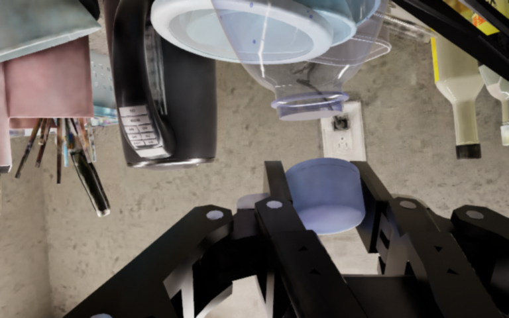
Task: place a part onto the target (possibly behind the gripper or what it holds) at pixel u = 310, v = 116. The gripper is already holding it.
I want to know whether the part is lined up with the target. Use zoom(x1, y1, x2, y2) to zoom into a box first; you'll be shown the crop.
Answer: zoom(200, 90, 360, 250)
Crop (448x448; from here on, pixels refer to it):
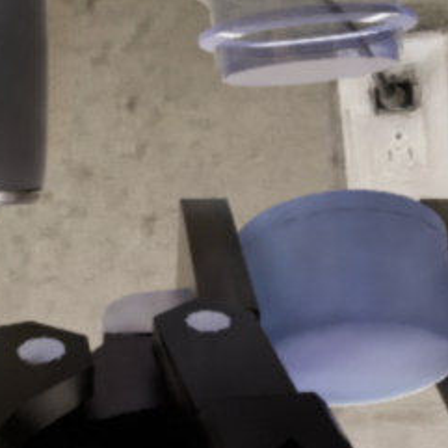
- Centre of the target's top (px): x=309, y=73
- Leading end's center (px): x=337, y=245
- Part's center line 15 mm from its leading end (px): x=349, y=343
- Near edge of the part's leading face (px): x=330, y=189
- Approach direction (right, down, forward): [-0.08, -1.00, 0.03]
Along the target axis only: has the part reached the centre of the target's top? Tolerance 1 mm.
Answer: No
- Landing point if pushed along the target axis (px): x=321, y=72
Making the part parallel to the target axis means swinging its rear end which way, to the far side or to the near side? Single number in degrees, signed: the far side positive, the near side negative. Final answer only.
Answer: 30
